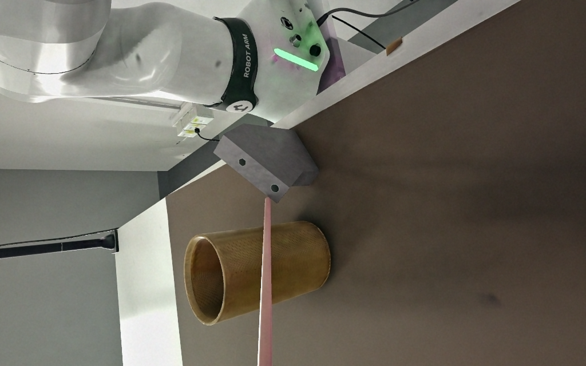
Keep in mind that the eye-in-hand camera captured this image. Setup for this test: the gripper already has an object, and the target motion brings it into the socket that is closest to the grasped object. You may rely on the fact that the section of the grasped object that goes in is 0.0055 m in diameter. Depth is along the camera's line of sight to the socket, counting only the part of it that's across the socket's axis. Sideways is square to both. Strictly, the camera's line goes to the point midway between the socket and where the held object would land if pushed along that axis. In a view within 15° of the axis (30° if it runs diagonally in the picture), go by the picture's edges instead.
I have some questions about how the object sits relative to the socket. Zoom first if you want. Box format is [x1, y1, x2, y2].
[210, 130, 310, 230]
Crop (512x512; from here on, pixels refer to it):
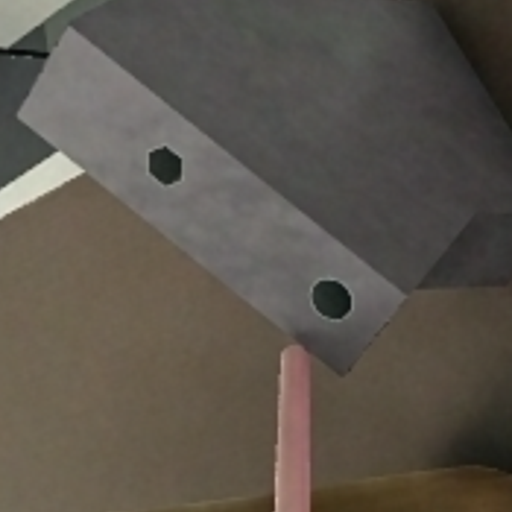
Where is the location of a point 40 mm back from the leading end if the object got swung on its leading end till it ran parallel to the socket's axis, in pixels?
(205, 454)
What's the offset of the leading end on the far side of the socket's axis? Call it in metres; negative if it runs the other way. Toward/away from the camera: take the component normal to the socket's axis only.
0.0126
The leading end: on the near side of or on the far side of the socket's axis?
Far side
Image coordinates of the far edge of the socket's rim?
(319, 313)
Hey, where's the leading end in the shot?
(294, 353)
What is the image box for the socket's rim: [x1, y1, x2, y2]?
[311, 279, 351, 319]
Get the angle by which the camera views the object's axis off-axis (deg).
30.2 degrees
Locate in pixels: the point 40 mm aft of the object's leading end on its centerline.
(292, 470)
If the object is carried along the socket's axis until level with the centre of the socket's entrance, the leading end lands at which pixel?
(301, 345)
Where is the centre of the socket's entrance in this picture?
(331, 299)
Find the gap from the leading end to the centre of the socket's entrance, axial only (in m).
0.0035 m
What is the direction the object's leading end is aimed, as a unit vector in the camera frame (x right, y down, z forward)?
[-0.06, -0.46, 0.89]
